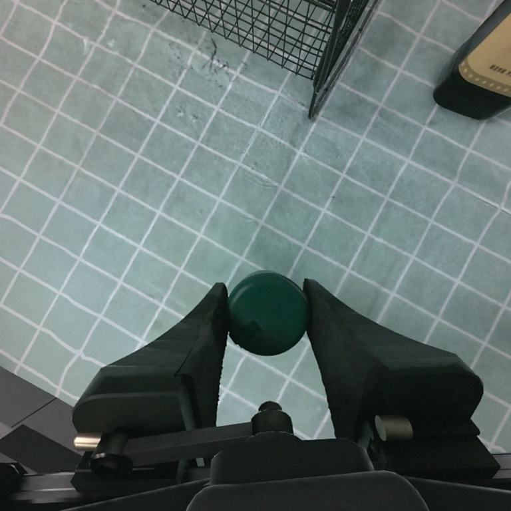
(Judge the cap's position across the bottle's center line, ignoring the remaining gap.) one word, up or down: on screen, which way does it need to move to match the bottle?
down
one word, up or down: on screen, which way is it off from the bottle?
up
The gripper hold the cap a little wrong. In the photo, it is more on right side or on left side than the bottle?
Right side
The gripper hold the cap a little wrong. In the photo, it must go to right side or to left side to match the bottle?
Left side
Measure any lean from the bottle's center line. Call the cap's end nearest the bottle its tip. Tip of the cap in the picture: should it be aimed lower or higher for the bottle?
lower
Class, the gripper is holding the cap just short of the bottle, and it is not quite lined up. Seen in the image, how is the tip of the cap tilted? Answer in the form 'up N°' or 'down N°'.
up 8°
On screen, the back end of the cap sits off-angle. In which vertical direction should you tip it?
Up
